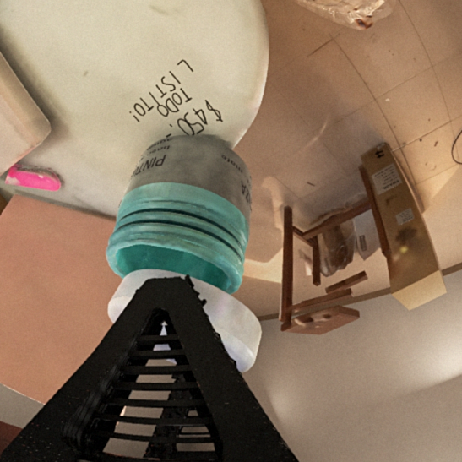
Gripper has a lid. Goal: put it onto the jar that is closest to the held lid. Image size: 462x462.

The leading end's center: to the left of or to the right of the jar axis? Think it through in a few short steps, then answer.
Leading end at [188, 316], jar at [171, 278]
Gap along the axis ≈ 16.5 mm
Pushed straight on, it lands at [194, 284]
Its miss has a component of 23.5 px to the right
Scale that way ≈ 2.06 px/mm
Offset = 23.5 / 2.06 = 11.4 mm
Final answer: Right
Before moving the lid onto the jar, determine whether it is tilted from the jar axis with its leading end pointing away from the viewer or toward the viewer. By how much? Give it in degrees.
Away, 10°
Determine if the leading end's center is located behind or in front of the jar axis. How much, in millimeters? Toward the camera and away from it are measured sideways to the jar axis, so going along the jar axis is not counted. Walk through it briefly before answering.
Leading end at [188, 316], jar at [171, 278]
Gap along the axis ≈ 16.5 mm
Pushed straight on, it lands at [194, 284]
Its miss has a component of 1.7 px away from the viewer
Scale that way ≈ 0.73 px/mm
Offset = 1.7 / 0.73 = 2.3 mm
Final answer: Behind, 2.3 mm
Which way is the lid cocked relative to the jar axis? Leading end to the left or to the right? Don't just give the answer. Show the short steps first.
Leading end at [188, 316]
10 mm back along its center line: [180, 334]
If it were straight, that would be at [184, 336]
The difference has a component of 4.6 px to the left
At about 2.22 px/mm, that's 4.6 / 2.22 = 2.1 mm
Its back end leans asin(2.1 / 10) = 12° that way, so its leading end points to the right
Final answer: Right
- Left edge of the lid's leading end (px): [122, 288]
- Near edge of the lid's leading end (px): [202, 280]
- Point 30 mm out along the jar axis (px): [158, 338]
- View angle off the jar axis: 69°
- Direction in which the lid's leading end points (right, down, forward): [0.30, -0.66, 0.69]
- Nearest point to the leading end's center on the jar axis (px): [164, 310]
